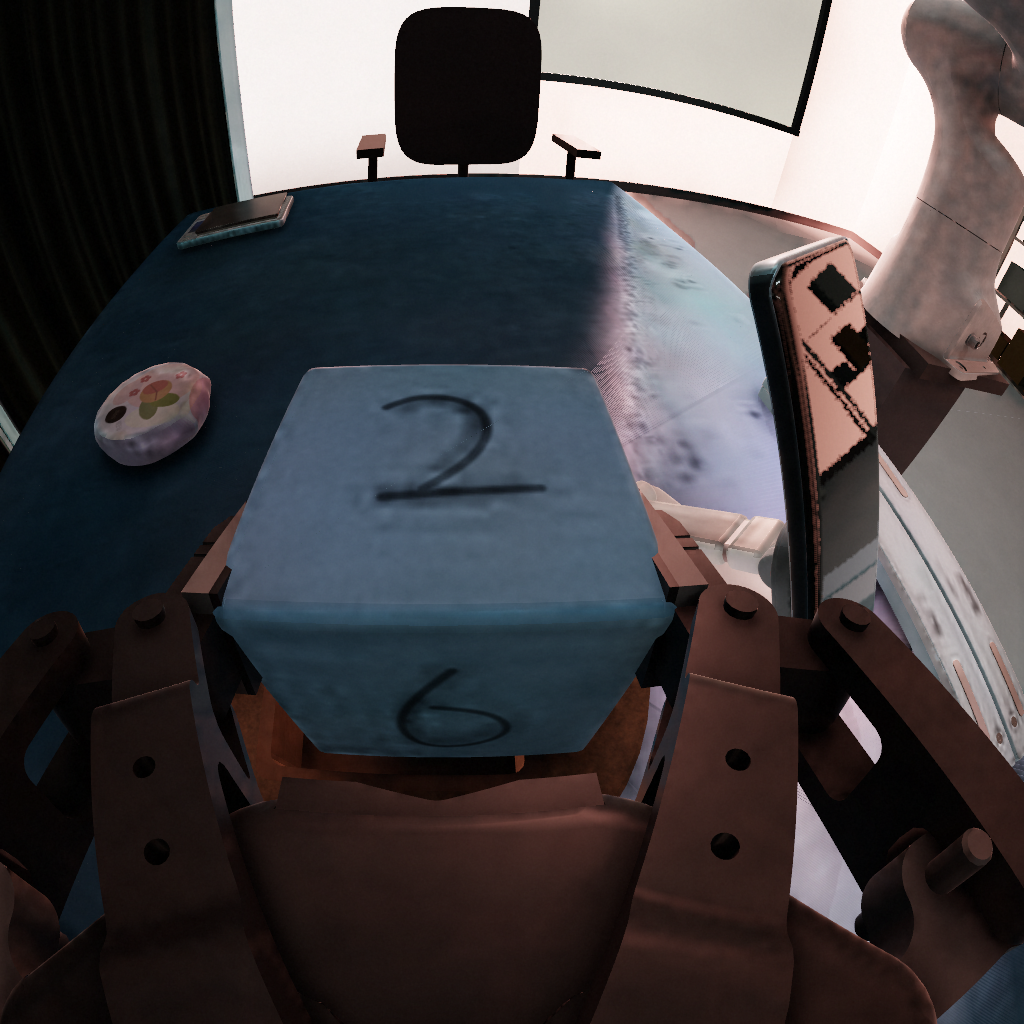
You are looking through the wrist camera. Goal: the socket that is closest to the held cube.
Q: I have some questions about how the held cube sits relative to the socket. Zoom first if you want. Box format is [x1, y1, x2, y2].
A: [230, 360, 780, 910]
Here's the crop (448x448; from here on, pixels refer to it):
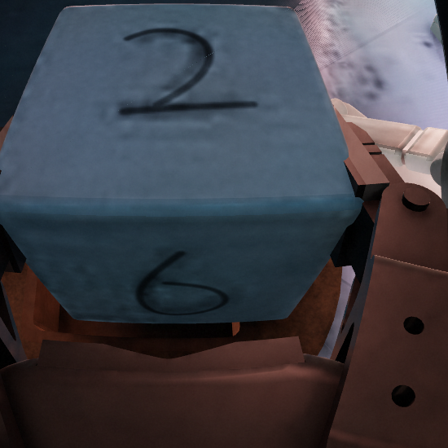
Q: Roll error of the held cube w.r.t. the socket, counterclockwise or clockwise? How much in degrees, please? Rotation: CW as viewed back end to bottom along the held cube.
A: 0°
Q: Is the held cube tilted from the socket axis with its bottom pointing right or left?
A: Left
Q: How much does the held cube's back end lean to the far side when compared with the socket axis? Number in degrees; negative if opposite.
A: 6
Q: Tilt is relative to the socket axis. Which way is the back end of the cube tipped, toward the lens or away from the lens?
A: Away from the lens
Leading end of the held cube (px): (177, 226)
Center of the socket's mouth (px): (135, 238)
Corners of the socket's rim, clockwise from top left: (57, 154), (227, 153), (240, 336), (31, 330)
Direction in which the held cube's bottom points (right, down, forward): [-0.07, 0.69, 0.72]
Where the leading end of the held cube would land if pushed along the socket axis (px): (178, 234)
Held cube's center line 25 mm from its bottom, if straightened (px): (174, 192)
